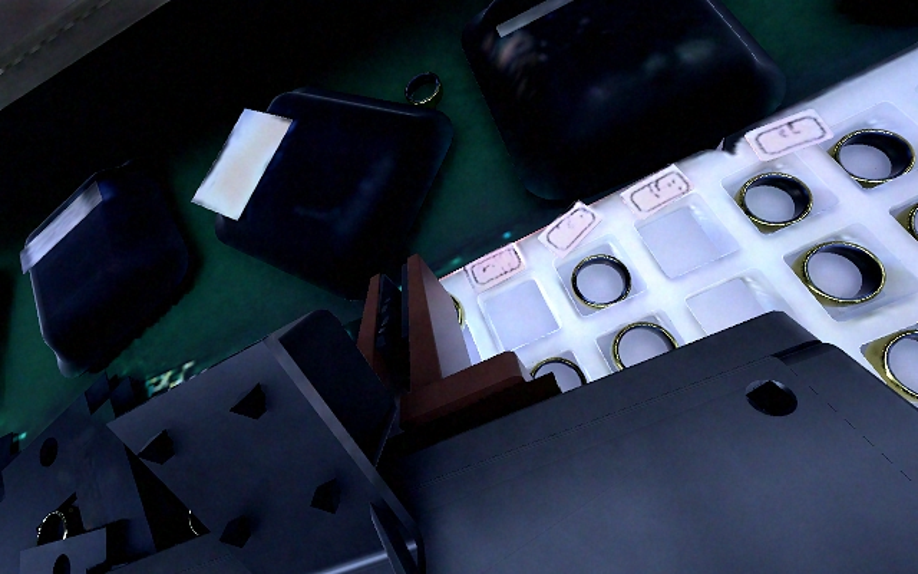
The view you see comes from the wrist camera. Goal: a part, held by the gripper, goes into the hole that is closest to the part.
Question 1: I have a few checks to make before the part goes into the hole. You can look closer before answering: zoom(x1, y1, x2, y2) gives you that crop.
zoom(350, 180, 580, 410)
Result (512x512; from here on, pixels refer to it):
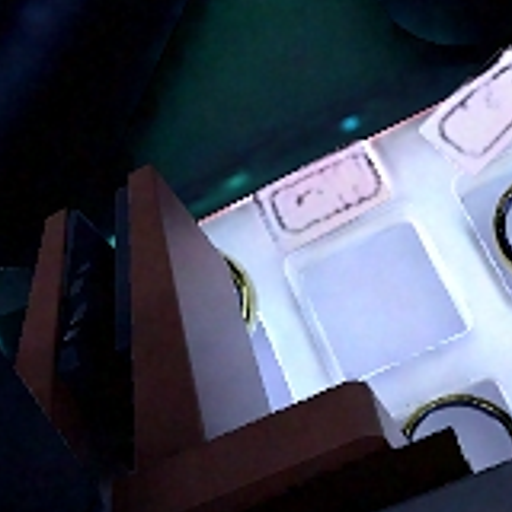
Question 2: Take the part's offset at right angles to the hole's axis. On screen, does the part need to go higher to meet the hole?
No
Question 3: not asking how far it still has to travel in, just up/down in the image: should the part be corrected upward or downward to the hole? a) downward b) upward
a
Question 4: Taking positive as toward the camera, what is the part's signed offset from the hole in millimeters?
-4.3 mm
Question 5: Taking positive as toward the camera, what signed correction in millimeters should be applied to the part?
+4.3 mm
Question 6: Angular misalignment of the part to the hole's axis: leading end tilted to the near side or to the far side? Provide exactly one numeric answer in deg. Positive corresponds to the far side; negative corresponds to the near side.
4
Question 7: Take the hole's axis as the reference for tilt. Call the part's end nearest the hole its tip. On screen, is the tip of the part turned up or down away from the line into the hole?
up
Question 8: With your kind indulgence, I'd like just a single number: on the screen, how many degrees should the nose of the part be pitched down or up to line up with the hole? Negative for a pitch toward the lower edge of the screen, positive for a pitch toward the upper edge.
-9°
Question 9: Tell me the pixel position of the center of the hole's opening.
(207, 368)
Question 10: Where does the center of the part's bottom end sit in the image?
(201, 306)
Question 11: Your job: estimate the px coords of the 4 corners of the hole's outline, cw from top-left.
(125, 334), (243, 278), (297, 406), (170, 463)
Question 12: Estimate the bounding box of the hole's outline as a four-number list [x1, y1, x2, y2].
[125, 278, 297, 463]
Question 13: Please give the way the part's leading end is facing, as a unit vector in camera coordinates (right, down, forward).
[0.27, 0.09, 0.96]
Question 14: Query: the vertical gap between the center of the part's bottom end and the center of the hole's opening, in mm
4.8
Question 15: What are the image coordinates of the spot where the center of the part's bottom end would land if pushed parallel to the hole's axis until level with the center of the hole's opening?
(208, 310)
